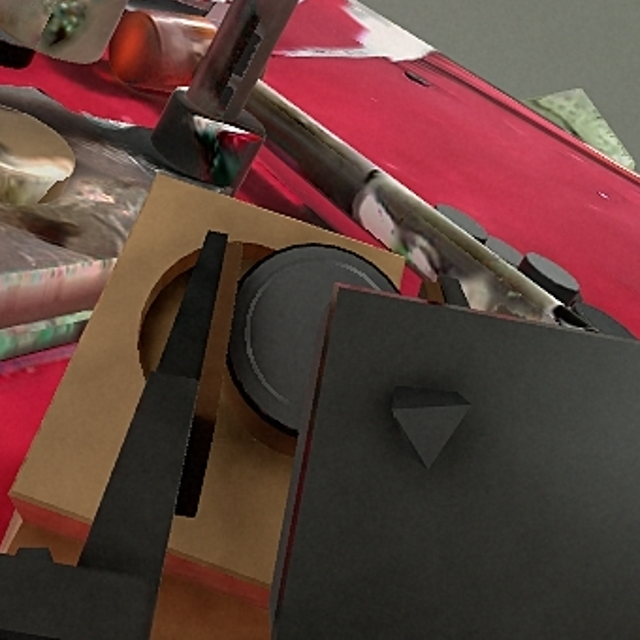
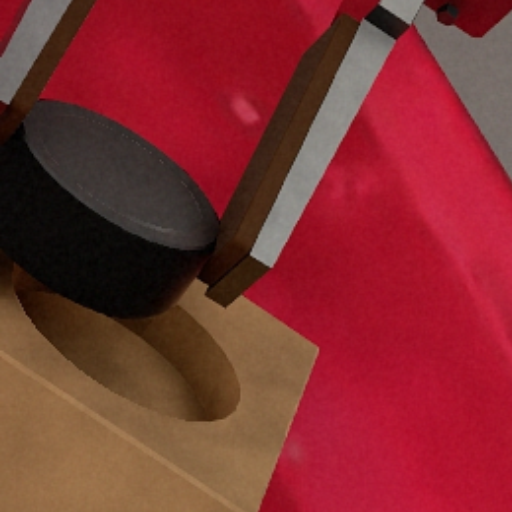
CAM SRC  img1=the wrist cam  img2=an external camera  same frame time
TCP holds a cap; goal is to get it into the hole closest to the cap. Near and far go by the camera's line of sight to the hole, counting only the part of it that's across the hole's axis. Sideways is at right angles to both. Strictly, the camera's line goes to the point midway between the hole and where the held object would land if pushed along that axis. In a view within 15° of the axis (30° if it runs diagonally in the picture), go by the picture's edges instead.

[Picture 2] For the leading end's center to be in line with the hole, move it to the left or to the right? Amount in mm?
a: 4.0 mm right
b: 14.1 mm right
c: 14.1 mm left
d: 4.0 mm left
b
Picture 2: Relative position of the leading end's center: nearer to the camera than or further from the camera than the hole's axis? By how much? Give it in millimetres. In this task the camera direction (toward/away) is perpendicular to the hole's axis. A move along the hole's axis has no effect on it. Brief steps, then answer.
Picture 2: leading end at (72, 245), hole at (129, 332)
Picture 1: leading end at (308, 360), hole at (238, 334)
Let g be the gap along the axis, d the offset away from picture 2's camera, and s the offset to the right in picture 2
s ≈ -14.1 mm
In picture 2 it looks 5.8 mm out along the axis: 0.91 g + 0.42 d + 0.01 s = 5.8
In picture 1 it looks -0.5 mm out along the axis: 0.34 g - 0.94 d = -0.5
Solving: g = 5.4 mm, d = 2.5 mm
Final answer: 2.5 mm further
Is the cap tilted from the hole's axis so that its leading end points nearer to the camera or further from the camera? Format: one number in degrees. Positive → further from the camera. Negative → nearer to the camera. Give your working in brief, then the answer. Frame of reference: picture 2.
Leading end at (72, 245)
10 mm back along its center line: (108, 193)
If it were straight, that would be at (108, 192)
The difference has a component of 0.4 px nearer to the camera
At about 2.56 px/mm, that's 0.4 / 2.56 = 0.2 mm
Its rear end leans asin(0.2 / 10) = 1° that way, so its leading end points further from the camera
Final answer: +1
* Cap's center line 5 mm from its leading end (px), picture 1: (313, 351)
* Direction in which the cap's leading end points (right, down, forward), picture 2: [-0.59, 0.75, 0.29]
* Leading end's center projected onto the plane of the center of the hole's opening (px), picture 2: (52, 273)
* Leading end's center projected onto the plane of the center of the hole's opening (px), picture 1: (303, 369)
